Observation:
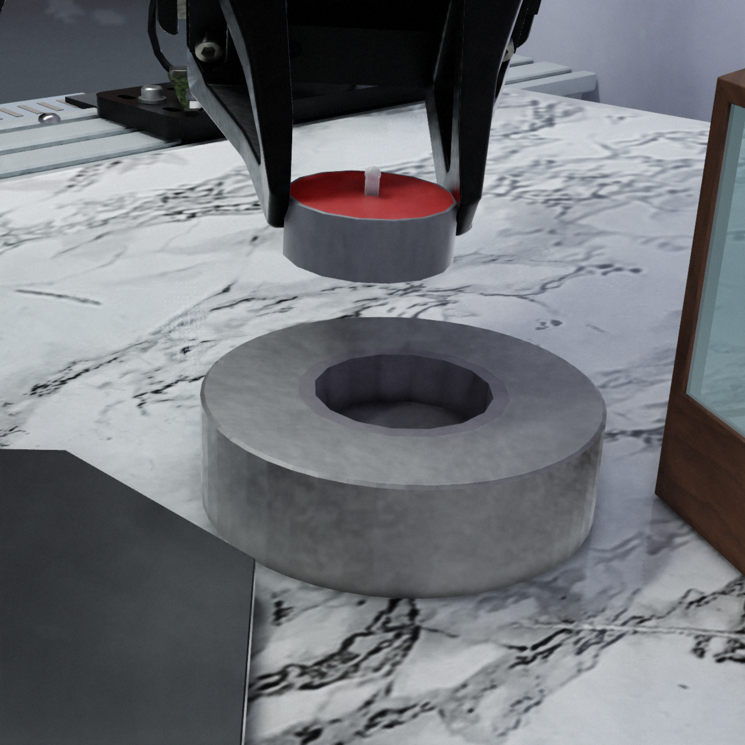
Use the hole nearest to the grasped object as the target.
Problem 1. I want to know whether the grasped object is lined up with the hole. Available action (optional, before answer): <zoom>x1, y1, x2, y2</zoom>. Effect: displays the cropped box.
<zoom>140, 150, 520, 530</zoom>
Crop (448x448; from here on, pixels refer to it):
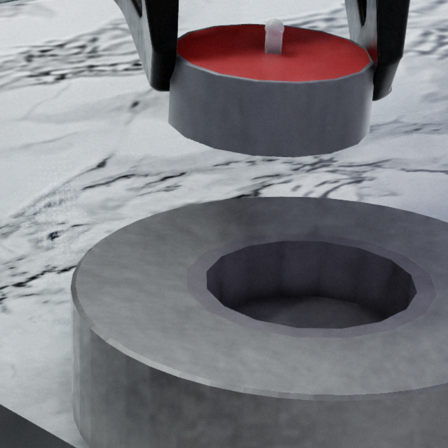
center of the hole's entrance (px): (310, 282)
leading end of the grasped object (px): (268, 122)
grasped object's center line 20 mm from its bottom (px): (275, 20)
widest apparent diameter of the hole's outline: 209 px
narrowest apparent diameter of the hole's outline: 86 px
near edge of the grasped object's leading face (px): (264, 157)
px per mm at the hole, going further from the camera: 2.2
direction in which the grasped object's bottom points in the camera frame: [-0.07, 0.91, 0.41]
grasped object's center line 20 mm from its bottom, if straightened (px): (272, 20)
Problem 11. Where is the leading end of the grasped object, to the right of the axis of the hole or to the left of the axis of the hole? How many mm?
left, 10 mm
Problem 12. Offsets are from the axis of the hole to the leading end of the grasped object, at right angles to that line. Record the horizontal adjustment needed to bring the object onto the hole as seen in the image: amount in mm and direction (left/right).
10 mm right
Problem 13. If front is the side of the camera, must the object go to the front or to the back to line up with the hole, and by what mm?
To the front, 16 mm.
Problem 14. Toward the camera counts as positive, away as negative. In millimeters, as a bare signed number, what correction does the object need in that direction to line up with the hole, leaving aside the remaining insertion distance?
16
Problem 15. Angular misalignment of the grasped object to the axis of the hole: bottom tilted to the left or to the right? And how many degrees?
left, 1°
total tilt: 1°
